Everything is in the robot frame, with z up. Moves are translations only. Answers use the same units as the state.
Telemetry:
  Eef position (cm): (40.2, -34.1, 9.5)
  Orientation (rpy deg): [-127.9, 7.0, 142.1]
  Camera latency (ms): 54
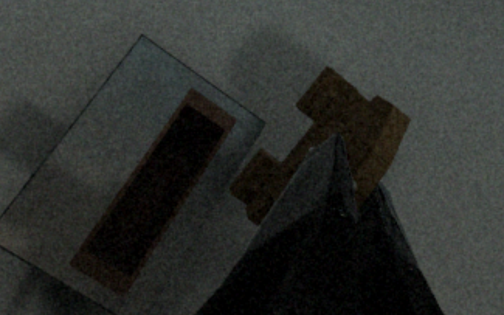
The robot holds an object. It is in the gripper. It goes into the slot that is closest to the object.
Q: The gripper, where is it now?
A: (40.2, -34.1, 9.5)
